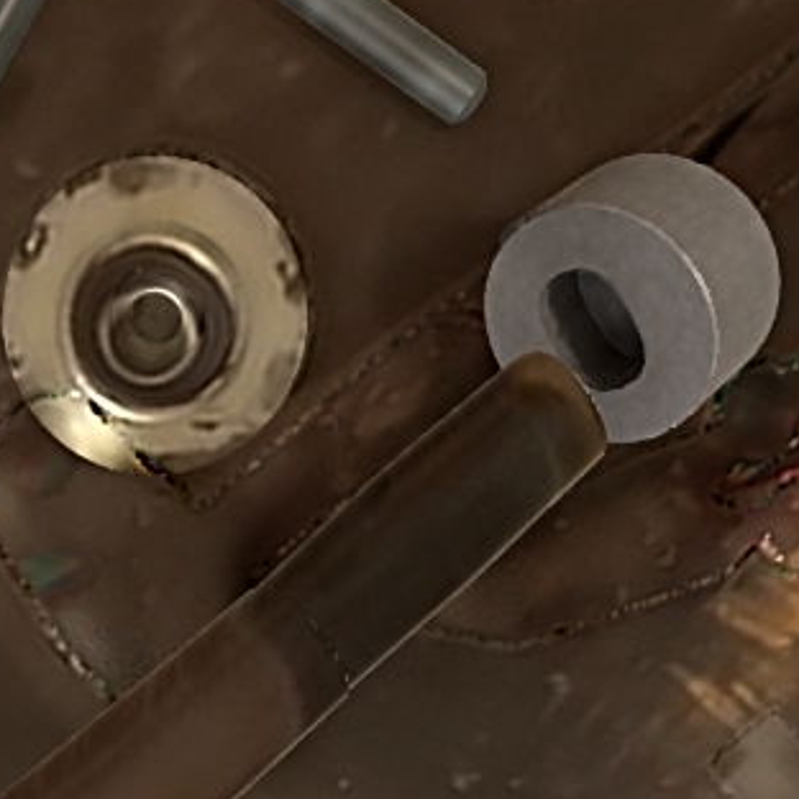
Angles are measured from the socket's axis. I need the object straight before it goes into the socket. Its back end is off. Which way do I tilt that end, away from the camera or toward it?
Toward the camera.
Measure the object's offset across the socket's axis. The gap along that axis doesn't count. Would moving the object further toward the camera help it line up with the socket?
No
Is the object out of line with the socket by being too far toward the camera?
Yes
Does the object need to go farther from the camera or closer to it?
Farther from the camera, by 2.0 mm.
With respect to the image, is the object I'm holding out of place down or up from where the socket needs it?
down
